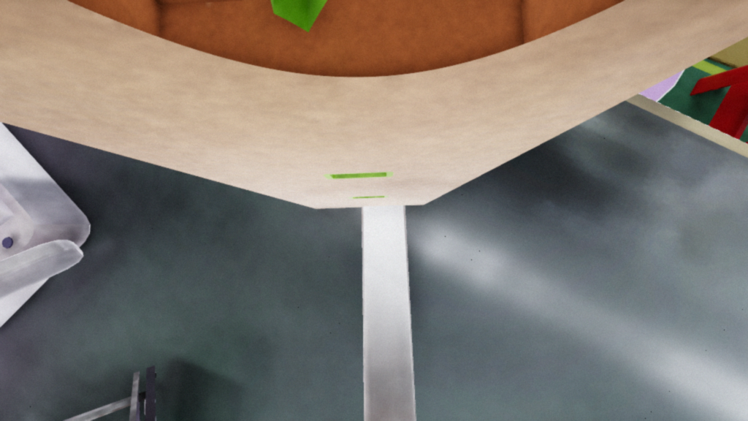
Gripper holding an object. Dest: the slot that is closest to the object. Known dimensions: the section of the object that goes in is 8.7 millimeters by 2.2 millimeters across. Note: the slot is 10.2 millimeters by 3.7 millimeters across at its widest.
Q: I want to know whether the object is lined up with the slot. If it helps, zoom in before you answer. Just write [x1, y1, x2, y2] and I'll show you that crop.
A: [270, 110, 520, 360]
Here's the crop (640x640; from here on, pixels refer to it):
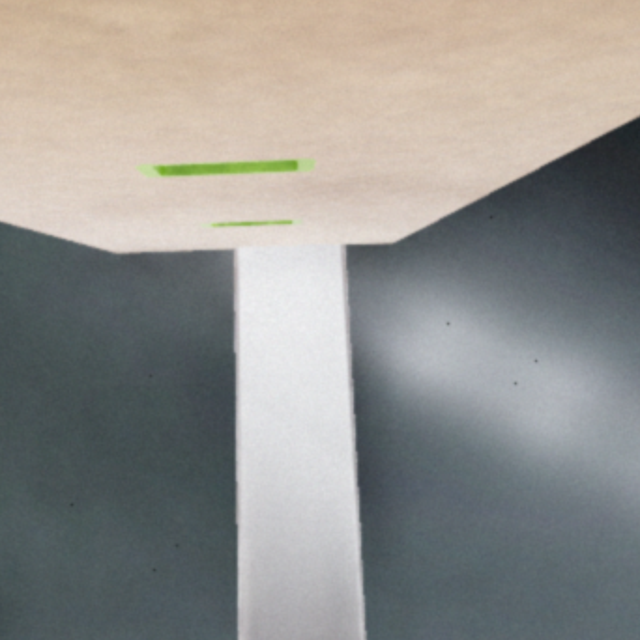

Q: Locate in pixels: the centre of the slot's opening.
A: (227, 168)

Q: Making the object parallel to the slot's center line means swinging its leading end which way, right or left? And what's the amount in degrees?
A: 1 deg left

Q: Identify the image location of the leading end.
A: (289, 246)

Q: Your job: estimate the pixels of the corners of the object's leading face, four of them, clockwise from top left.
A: (233, 246), (345, 243), (344, 247), (236, 250)

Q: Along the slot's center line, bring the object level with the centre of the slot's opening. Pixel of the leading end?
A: (287, 176)

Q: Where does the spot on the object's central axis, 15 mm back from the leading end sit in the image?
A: (294, 447)

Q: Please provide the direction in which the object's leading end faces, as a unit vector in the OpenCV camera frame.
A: [-0.02, -0.99, 0.12]

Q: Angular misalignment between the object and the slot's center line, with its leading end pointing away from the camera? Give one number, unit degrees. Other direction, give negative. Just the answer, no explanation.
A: 3

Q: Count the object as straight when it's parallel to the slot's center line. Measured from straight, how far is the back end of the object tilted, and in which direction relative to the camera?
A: 3°, toward the camera

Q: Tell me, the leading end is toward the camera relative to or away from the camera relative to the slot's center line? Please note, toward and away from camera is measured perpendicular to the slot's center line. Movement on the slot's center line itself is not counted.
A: Away

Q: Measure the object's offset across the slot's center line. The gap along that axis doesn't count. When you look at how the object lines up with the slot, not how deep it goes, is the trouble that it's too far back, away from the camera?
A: Yes

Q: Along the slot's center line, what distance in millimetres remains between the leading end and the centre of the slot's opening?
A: 5.5 mm

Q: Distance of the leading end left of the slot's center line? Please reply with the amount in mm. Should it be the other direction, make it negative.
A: -4.4

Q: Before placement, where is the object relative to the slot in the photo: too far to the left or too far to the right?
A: It's too far to the right.
